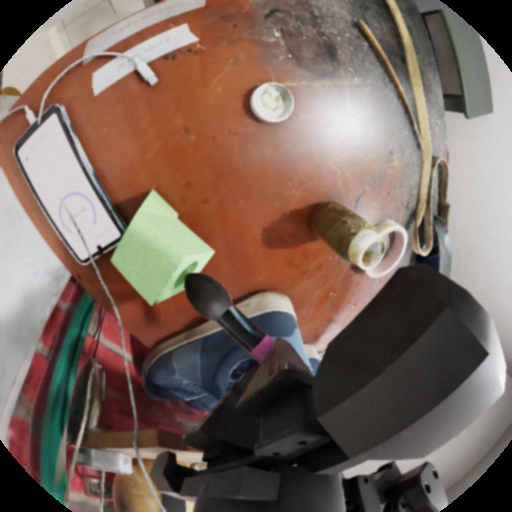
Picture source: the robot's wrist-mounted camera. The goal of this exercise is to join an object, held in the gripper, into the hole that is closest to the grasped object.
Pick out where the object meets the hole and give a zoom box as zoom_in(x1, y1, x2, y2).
zoom_in(130, 230, 290, 390)
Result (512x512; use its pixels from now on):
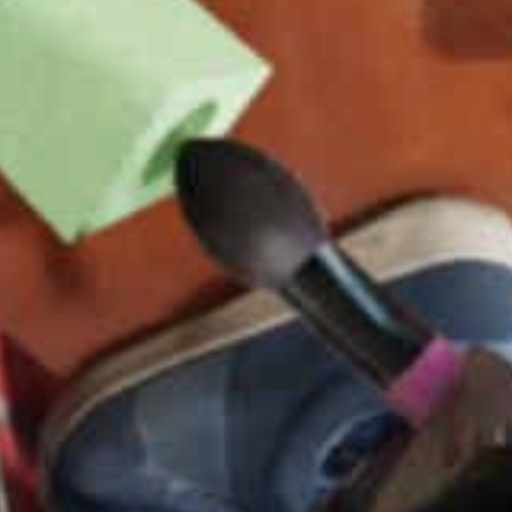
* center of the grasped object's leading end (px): [184, 146]
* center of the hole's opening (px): [179, 143]
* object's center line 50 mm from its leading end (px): [340, 301]
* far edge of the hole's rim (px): [188, 151]
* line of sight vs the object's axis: 68°
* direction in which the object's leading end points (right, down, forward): [-0.74, -0.64, 0.21]
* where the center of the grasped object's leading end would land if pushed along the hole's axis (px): [172, 134]
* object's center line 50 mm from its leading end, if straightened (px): [350, 289]
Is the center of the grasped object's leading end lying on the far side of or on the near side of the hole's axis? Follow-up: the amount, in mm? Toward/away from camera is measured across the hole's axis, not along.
Unclear from this view: probably between 18.0 mm to the near side and 4.0 mm to the near side. I'd look again from closer, or from another side.
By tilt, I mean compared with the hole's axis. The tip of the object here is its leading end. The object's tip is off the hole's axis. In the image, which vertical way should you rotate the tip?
Down
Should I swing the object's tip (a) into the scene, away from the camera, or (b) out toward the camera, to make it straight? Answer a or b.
b
